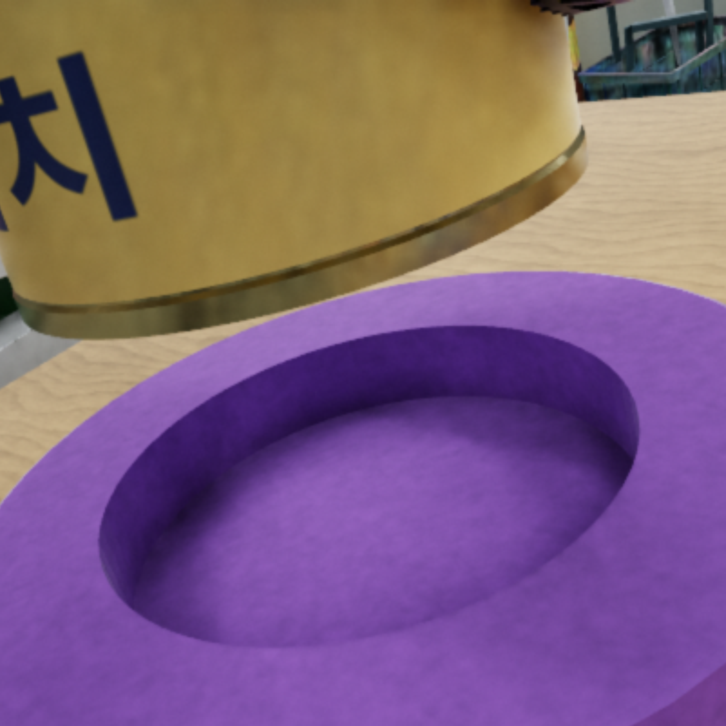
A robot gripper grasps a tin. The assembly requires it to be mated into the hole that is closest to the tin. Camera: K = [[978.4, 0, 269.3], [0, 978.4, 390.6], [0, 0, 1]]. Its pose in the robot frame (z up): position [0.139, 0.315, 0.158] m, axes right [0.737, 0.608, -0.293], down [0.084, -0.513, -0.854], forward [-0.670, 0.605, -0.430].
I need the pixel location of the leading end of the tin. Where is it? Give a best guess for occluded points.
x=294, y=220
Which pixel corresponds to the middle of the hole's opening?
x=353, y=453
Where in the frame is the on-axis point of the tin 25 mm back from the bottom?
x=240, y=24
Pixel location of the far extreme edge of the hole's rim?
x=322, y=348
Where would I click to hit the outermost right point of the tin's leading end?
x=571, y=139
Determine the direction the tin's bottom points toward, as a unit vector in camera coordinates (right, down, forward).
[0.27, 0.89, 0.37]
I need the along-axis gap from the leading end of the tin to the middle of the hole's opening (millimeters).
34.5 mm
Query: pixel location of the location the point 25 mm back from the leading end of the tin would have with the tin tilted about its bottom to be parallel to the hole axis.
x=235, y=27
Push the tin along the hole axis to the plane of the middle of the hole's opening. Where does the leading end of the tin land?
x=360, y=438
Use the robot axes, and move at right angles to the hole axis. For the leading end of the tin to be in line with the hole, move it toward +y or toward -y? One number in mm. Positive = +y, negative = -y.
-3.6
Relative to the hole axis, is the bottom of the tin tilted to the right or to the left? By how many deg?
left, 1.5 deg
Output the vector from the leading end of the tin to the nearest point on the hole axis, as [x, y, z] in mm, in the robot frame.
[1.2, -3.6, 0.0]
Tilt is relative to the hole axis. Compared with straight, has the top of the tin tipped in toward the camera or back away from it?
It has tipped 3.9 degrees back away from the camera.
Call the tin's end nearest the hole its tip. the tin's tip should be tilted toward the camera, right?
no
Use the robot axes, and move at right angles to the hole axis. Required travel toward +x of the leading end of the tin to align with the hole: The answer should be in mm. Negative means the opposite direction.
1.2
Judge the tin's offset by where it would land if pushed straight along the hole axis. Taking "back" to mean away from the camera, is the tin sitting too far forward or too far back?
too far back
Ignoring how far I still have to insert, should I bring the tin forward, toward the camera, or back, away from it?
I should bring it forward.
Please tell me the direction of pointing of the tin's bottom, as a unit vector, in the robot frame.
[0.03, -0.07, -1.00]
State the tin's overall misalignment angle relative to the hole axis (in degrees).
4.1 deg
